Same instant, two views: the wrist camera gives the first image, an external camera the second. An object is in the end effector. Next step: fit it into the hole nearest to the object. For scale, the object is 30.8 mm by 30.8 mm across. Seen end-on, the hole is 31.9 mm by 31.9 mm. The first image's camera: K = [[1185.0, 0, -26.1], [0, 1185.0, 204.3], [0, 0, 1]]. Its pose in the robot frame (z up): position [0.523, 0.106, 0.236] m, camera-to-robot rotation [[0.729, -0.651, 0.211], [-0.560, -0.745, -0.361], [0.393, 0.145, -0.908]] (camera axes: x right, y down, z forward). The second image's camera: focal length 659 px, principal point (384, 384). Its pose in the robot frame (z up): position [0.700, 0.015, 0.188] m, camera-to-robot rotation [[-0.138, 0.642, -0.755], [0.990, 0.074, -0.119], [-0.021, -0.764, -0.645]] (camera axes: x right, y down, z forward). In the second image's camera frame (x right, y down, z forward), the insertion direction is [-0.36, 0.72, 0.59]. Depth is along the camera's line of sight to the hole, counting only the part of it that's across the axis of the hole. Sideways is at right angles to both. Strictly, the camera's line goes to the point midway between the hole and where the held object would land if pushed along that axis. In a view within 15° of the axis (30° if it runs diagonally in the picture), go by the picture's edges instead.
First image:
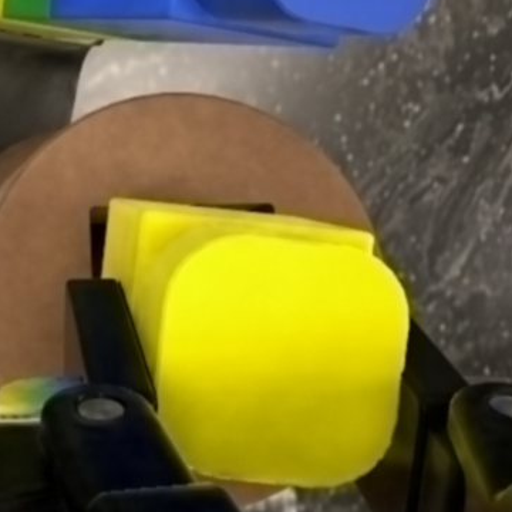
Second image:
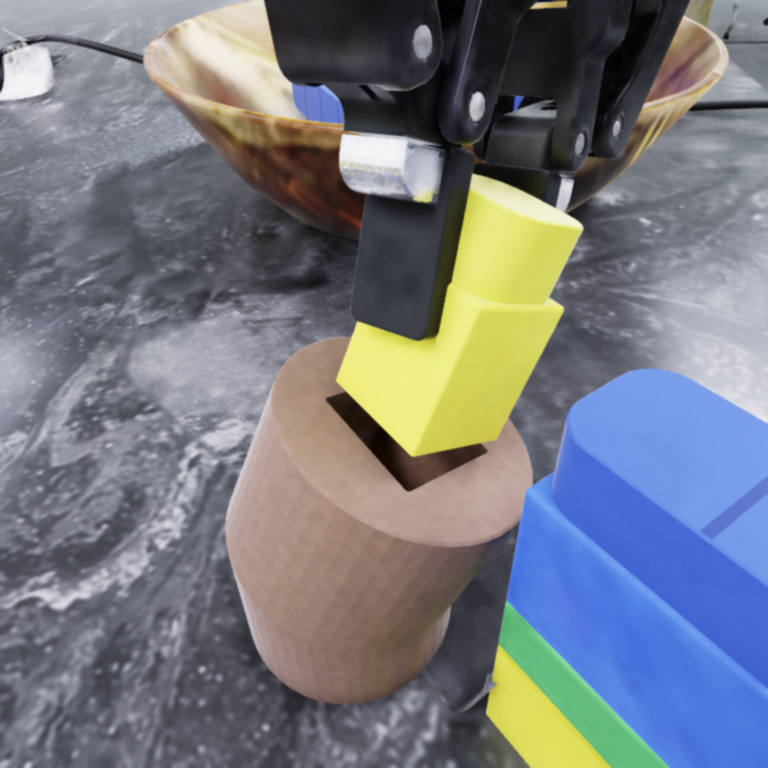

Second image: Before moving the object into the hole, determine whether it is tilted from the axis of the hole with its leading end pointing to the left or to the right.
Right
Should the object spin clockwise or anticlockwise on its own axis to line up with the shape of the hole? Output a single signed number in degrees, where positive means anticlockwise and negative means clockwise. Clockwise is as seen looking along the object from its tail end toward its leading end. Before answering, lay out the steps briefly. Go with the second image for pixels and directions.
Across its leading end, its midline runs from (380, 376) to (457, 448)
Matched to the hole, that would run from (374, 377) to (462, 447)
So it's rolled about 7° clockwise
Answer: 7
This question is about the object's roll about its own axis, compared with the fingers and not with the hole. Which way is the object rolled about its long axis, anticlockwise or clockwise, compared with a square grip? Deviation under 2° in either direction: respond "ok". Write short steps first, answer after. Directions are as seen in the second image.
Across its leading end, its midline runs from (380, 376) to (457, 448)
Square in the fingers, that would run from (375, 377) to (461, 447)
So it's rolled about 6° clockwise
Answer: Clockwise
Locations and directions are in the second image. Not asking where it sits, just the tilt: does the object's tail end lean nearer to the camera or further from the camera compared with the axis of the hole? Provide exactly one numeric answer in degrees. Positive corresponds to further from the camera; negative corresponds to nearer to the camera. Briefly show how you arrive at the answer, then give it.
If it were straight, the object would be seen about 53° from end-on
It's seen about 63° from end-on
Its tail end leans 63 - 53 = 10° further from the camera, so its leading end points nearer to the camera
Answer: 10
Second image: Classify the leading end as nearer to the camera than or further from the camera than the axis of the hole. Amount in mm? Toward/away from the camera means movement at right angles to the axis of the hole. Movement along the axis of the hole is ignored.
Further, 0.4 mm
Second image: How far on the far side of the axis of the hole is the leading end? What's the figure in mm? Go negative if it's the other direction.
0.4
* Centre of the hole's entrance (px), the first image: (186, 299)
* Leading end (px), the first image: (193, 300)
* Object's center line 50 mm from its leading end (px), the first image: (269, 354)
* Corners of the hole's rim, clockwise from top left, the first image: (89, 206), (273, 203), (284, 392), (96, 399)
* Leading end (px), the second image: (416, 410)
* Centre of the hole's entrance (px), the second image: (408, 425)
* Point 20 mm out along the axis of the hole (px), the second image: (441, 367)
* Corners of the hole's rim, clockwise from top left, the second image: (324, 398), (409, 371), (489, 451), (407, 492)
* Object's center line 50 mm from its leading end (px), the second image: (500, 221)
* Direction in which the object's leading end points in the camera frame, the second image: [-0.34, 0.83, 0.44]
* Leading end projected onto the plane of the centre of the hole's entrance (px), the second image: (408, 424)
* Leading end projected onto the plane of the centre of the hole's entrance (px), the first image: (185, 301)
